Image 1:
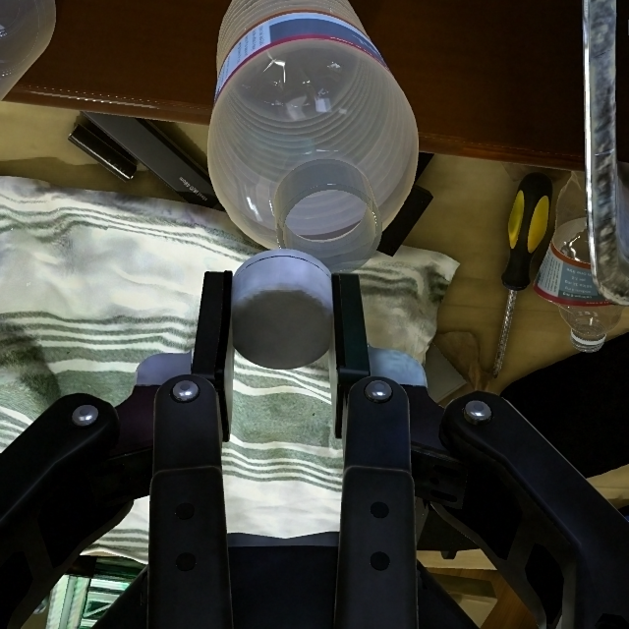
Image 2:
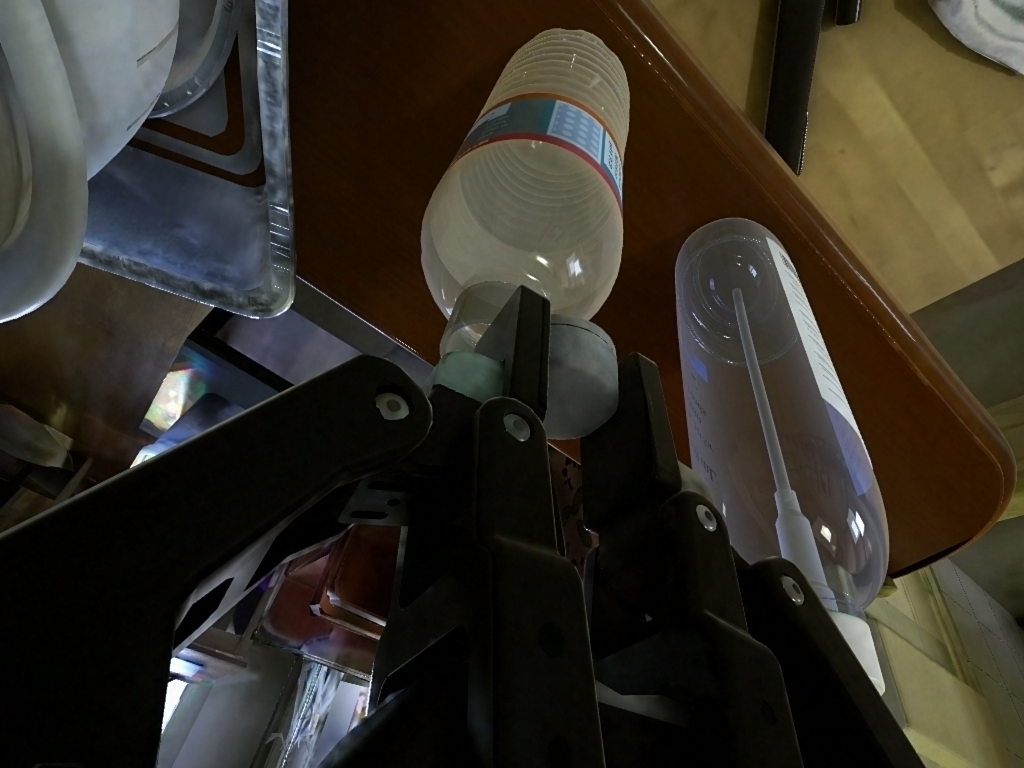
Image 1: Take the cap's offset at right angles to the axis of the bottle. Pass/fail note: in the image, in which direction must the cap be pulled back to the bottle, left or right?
Right
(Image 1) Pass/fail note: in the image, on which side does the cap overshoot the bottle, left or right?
Left
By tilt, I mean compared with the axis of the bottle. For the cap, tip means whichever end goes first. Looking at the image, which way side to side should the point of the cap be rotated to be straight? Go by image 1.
Left
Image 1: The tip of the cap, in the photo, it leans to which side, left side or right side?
right
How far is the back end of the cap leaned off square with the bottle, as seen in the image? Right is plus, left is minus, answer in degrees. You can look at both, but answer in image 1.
-4°
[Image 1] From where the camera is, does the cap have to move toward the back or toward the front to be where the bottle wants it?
front
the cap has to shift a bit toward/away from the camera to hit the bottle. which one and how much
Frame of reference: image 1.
toward, 13.0 mm
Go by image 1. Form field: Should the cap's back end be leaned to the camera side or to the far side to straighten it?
The back end should be leaned 2° to the camera side.
